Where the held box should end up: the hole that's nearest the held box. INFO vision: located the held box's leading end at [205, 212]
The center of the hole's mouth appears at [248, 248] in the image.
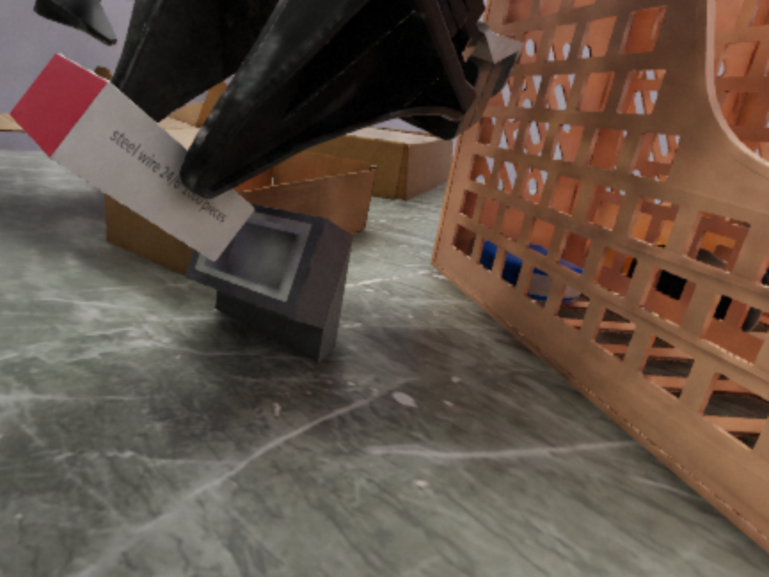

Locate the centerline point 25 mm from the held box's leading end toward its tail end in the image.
[160, 179]

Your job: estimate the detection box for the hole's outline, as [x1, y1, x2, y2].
[203, 211, 299, 291]

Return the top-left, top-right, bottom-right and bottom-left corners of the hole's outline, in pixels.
[223, 211], [299, 228], [278, 291], [203, 265]

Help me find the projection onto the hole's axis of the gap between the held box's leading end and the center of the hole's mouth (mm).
21

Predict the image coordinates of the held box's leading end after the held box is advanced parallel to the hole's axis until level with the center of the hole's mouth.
[238, 228]

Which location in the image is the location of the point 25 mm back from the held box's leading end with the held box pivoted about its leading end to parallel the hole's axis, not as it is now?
[155, 188]

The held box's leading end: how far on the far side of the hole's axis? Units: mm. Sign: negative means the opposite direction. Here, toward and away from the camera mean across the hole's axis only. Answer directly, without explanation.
9

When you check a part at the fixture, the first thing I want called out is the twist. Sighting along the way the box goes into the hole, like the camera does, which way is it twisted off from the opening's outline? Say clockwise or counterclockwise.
clockwise

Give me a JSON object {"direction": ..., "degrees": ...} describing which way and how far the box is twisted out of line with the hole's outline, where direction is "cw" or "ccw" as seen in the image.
{"direction": "cw", "degrees": 17}

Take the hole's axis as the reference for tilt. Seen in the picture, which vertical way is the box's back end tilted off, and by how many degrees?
Up, 8°

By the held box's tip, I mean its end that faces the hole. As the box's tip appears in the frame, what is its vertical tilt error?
Tip tilted down
